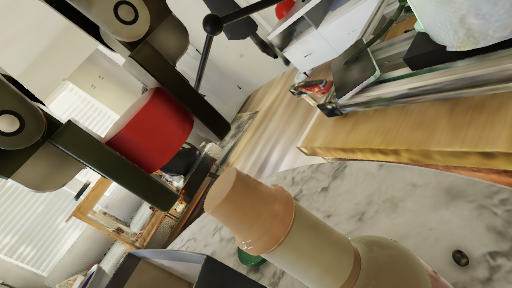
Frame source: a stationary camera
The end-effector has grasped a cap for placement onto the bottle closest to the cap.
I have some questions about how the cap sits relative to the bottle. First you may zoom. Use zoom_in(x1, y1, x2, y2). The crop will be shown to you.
zoom_in(70, 50, 250, 230)
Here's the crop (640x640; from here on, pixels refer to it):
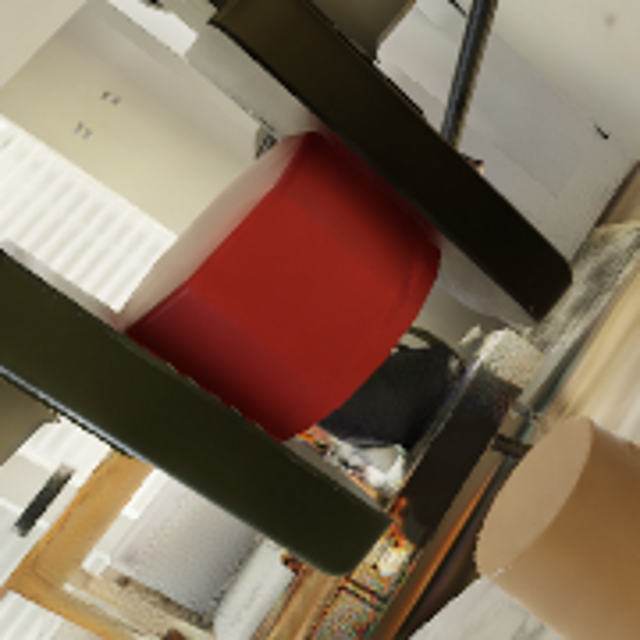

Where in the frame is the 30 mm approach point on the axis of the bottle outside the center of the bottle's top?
[256, 303]

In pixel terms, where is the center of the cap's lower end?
[347, 339]

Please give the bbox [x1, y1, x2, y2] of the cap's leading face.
[254, 242, 441, 445]

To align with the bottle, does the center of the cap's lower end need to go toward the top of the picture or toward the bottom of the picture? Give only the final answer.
Down

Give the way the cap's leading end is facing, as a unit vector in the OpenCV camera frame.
[0.61, 0.62, 0.49]

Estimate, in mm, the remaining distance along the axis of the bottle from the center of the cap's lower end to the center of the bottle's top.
22 mm

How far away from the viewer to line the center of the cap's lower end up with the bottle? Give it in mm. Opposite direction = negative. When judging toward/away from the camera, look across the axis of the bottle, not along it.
-4

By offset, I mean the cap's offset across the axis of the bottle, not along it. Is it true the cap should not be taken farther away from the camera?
Yes

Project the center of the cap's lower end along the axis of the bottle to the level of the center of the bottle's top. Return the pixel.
[533, 467]

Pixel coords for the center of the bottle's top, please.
[532, 491]

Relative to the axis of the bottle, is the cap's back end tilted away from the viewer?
No

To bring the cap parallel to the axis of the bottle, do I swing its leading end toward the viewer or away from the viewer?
Toward
